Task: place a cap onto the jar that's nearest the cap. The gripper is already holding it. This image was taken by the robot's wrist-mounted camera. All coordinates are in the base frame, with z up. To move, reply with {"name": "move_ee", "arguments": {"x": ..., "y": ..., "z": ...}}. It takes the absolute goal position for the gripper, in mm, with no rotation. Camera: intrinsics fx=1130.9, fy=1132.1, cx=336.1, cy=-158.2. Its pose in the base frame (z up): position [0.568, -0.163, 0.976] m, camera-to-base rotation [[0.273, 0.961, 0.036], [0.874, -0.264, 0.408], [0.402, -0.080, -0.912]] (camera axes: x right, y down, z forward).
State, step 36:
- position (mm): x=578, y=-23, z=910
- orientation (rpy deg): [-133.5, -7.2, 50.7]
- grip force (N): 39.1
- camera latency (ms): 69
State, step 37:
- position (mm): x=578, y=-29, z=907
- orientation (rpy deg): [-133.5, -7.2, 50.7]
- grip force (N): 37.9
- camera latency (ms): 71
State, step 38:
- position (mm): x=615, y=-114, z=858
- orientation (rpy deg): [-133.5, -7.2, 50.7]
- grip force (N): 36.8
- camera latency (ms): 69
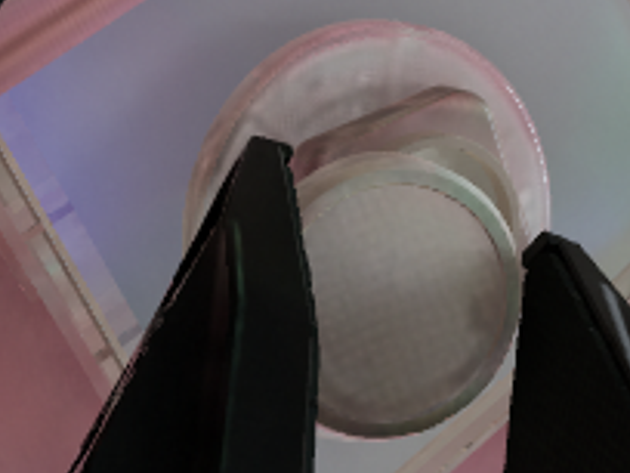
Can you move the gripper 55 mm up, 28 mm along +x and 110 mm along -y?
{"name": "move_ee", "arguments": {"x": 643, "y": -224, "z": 913}}
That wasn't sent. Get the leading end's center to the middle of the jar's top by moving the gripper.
{"name": "move_ee", "arguments": {"x": 620, "y": -97, "z": 840}}
